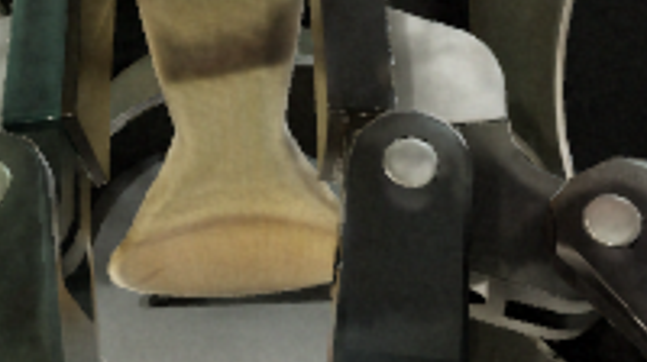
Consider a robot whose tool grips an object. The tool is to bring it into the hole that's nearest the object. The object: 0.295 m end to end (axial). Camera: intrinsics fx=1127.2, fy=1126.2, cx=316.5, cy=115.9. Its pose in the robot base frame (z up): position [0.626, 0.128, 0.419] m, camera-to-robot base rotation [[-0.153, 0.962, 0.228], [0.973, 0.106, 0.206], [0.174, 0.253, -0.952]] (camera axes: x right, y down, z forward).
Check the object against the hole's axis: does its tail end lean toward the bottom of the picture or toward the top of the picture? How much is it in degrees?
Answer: up, 1 degree
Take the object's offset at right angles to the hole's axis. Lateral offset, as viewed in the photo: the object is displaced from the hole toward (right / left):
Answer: Left
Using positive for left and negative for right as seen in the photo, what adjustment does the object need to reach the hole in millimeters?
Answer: -3.6 mm
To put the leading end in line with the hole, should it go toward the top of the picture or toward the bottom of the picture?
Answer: up
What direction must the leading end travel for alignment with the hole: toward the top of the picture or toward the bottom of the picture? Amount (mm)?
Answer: up, 2.6 mm
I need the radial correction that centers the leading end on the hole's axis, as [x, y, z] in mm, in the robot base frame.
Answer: [-2.2, 3.6, -1.5]
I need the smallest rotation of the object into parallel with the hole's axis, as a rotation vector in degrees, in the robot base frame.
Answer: [-9, 0, -6]
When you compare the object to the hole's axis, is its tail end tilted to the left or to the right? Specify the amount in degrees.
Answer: left, 11 degrees
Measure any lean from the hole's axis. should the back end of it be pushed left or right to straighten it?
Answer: right
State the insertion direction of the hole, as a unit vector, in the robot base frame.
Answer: [0.58, 0.00, -0.81]
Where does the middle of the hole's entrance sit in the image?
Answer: [248, 288]
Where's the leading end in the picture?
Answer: [243, 287]
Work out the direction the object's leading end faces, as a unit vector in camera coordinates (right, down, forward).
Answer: [-0.04, 0.37, 0.93]
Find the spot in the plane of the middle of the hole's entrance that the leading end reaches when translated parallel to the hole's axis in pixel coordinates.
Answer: [236, 296]
